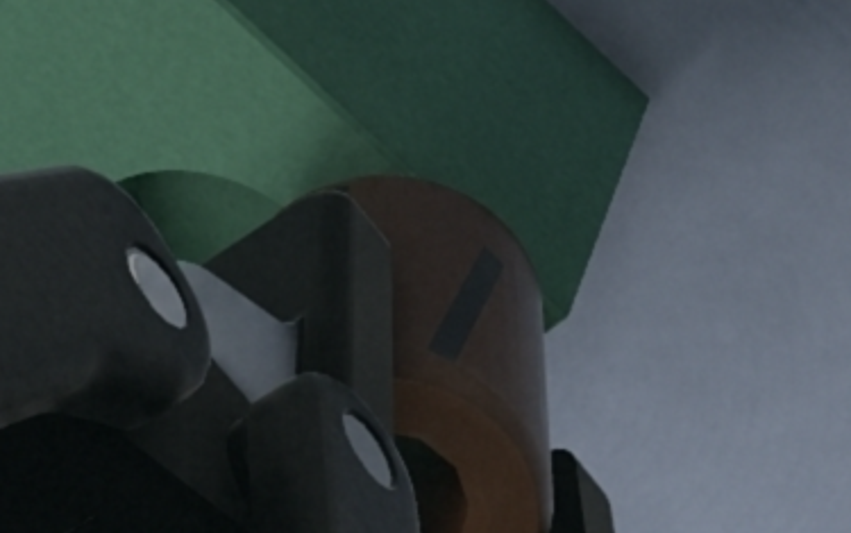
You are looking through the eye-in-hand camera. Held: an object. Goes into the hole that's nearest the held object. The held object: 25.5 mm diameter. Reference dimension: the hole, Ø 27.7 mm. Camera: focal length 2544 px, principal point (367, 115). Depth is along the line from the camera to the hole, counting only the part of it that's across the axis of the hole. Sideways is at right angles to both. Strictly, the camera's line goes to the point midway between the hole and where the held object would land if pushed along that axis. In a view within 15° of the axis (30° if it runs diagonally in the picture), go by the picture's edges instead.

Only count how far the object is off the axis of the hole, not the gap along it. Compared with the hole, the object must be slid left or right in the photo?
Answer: Left

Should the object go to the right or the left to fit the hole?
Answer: It should go to the left.

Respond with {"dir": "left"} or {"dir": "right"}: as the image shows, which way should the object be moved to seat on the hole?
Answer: {"dir": "left"}

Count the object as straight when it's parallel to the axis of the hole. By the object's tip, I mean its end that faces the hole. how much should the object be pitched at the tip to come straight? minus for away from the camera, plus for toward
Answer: +11°

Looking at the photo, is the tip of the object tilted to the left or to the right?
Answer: To the left.

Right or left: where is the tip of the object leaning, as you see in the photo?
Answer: left

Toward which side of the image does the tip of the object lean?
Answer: Left

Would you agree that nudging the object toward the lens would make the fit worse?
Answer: Yes

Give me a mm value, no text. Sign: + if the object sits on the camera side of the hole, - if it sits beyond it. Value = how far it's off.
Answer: 14.2

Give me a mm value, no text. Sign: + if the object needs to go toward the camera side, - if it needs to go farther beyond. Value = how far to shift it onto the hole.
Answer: -14.2
